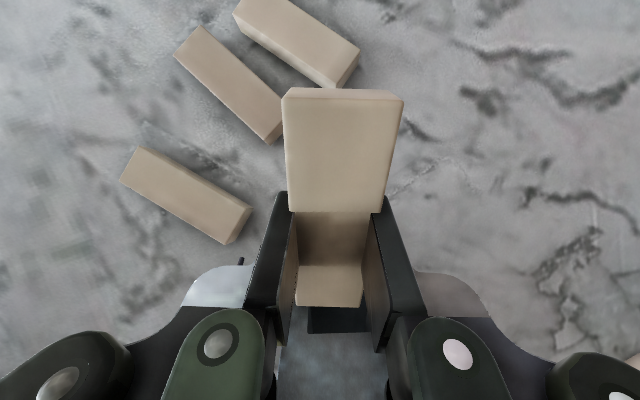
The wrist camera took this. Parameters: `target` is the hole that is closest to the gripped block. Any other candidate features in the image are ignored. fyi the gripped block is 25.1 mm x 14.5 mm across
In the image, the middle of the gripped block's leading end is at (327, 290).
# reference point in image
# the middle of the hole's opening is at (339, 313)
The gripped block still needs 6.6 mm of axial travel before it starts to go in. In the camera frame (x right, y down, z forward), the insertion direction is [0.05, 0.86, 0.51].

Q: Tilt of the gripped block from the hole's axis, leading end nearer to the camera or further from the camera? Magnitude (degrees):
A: 4 degrees further
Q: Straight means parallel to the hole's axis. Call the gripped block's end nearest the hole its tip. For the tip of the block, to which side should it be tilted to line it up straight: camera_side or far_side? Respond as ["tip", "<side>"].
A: ["tip", "camera_side"]
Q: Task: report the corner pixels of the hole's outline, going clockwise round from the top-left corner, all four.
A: (308, 297), (368, 296), (376, 332), (307, 334)
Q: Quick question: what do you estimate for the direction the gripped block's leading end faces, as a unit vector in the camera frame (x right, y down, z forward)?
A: [-0.02, 0.82, 0.57]
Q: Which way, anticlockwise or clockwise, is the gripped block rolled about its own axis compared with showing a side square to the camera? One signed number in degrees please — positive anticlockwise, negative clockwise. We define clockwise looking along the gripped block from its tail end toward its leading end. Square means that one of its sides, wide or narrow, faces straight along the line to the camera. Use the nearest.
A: +4
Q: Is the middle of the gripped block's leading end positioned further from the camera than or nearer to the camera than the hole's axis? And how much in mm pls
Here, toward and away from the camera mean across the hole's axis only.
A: 5.8 mm further
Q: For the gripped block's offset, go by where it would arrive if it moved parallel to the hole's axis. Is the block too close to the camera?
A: No.
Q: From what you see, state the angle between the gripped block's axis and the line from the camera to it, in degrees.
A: 33
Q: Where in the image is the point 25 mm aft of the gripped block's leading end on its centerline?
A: (330, 248)
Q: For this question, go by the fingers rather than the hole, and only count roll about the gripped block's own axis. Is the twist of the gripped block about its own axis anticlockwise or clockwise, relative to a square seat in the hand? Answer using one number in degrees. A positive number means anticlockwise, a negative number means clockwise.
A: +1
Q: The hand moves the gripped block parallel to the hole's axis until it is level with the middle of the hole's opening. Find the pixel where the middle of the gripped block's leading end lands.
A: (328, 300)
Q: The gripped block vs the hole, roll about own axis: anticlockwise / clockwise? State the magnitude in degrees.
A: 1 degree clockwise
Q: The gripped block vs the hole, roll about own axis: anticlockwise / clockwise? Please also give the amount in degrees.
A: 1 degree clockwise
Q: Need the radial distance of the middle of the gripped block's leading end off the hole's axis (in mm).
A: 7.5
